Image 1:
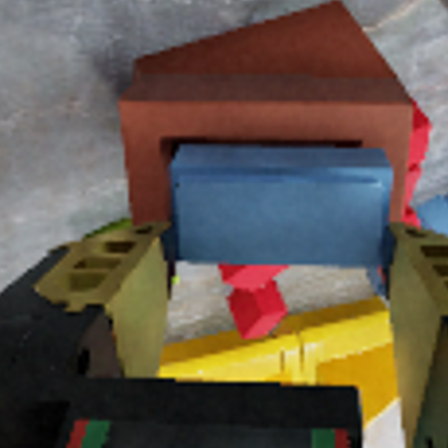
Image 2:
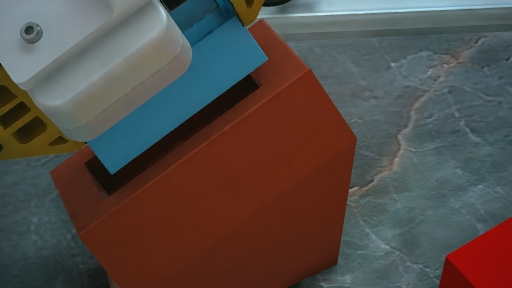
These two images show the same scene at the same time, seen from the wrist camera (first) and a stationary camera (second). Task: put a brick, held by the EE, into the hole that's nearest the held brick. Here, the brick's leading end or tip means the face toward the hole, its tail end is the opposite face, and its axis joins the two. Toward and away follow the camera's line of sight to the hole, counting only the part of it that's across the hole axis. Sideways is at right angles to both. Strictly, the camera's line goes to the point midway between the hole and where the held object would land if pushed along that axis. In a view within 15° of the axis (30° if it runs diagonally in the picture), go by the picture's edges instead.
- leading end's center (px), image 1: (280, 193)
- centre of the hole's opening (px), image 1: (260, 184)
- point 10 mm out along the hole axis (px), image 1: (258, 197)
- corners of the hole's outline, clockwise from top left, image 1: (159, 137), (362, 139), (355, 229), (167, 225)
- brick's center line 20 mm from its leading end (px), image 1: (279, 218)
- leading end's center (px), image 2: (180, 103)
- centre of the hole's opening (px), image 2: (171, 125)
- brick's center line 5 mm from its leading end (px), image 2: (172, 92)
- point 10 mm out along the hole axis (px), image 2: (155, 103)
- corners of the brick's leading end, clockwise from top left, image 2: (96, 145), (245, 35), (268, 59), (111, 175)
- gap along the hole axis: 4.9 mm
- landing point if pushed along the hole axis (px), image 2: (188, 114)
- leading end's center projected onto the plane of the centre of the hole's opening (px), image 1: (281, 186)

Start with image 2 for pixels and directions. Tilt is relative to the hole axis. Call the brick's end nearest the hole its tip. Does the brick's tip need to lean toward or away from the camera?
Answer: It needs to lean away from the camera.

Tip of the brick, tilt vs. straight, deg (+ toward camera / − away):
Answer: 4°

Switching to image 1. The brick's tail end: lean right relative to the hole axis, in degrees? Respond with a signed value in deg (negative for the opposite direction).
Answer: -1
